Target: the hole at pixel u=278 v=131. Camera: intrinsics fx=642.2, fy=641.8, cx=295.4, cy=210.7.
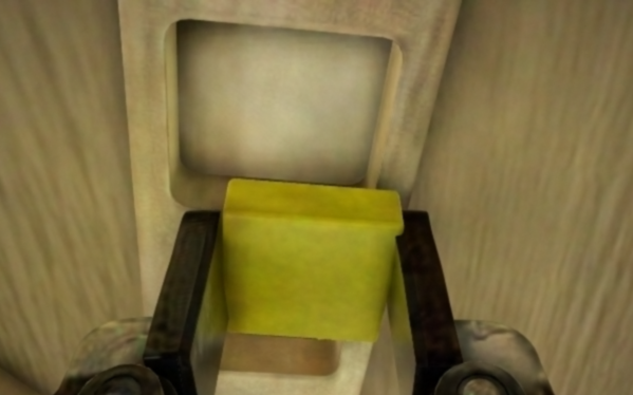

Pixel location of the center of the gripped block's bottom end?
(307, 245)

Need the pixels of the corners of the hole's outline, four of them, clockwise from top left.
(163, 16), (409, 39), (369, 222), (169, 206)

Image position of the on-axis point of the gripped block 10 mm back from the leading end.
(306, 281)

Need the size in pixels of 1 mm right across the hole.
5.6

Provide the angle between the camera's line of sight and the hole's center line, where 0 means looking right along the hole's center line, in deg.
32°

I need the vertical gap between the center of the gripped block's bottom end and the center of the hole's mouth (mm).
4 mm

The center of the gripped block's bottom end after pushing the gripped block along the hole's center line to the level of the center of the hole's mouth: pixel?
(307, 234)

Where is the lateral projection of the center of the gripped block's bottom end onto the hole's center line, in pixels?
(277, 141)

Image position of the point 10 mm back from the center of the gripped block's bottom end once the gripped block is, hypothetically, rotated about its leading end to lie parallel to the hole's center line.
(308, 281)

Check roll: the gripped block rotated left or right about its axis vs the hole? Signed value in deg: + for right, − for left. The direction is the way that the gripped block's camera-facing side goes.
-1

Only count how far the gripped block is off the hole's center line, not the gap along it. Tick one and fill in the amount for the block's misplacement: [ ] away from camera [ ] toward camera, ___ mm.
Away from camera, 24 mm

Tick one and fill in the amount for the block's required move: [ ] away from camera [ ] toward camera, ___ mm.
Toward camera, 24 mm

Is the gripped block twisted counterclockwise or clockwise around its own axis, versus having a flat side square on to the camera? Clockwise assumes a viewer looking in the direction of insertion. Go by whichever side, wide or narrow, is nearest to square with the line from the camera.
clockwise

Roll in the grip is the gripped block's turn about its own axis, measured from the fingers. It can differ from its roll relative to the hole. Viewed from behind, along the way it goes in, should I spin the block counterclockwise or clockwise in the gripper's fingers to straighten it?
counterclockwise

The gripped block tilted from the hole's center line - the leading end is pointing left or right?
right

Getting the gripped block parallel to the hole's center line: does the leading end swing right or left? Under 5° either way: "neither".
neither

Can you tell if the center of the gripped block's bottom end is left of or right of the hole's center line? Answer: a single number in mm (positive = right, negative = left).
6

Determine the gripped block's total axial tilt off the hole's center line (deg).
2°
